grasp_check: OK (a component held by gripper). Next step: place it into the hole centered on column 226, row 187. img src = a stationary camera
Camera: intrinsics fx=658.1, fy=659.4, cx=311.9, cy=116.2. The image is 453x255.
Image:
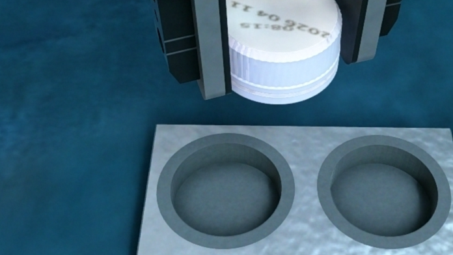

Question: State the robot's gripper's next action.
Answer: Shift the component 14.7 mm left and 11.7 mm toward the camera. Then guide it straight in.

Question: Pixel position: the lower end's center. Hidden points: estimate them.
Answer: (276, 58)

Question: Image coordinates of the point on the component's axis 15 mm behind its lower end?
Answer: (278, 15)

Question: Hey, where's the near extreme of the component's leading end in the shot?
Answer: (279, 105)

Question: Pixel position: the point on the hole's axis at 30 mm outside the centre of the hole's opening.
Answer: (222, 125)

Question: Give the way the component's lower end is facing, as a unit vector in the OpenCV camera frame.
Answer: [-0.06, 0.64, 0.77]

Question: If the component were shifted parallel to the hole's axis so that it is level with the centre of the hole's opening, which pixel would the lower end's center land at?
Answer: (273, 155)

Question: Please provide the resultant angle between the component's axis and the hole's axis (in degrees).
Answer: 0°
